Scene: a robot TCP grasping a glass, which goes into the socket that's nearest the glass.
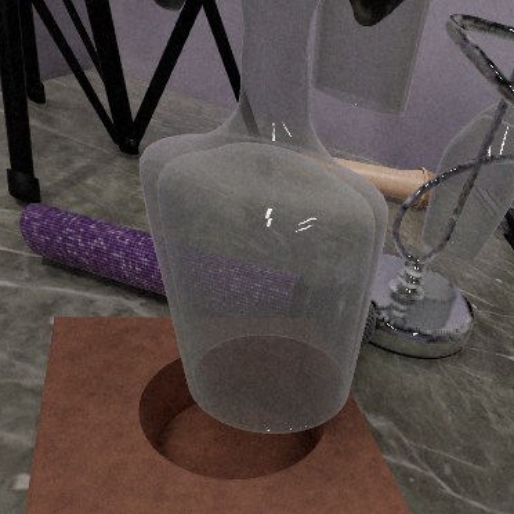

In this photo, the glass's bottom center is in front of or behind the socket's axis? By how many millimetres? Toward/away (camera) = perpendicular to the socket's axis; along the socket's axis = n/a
Behind, 14 mm
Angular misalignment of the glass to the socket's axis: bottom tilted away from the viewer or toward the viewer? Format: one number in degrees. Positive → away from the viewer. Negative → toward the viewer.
-3.9
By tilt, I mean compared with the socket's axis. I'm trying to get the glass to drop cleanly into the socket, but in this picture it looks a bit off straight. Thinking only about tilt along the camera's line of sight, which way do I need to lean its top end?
Toward the camera
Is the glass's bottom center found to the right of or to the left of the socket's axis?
Right
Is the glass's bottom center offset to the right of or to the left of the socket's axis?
Right
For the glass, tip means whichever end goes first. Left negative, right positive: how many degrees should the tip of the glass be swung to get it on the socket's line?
-2.8°
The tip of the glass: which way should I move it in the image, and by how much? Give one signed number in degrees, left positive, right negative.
2.8°
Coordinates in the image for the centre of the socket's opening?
[241, 403]
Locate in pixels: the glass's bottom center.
[273, 377]
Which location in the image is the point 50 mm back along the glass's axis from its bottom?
[274, 255]
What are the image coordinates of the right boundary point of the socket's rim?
[326, 408]
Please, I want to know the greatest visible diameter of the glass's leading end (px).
162 px
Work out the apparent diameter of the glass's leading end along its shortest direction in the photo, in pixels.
100 px
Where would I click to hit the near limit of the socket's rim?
[235, 479]
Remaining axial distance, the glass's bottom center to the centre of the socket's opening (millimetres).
4 mm
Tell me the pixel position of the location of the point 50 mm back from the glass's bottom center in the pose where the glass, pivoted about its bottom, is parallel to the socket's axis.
[282, 261]
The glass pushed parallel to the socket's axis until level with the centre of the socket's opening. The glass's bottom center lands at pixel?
[272, 383]
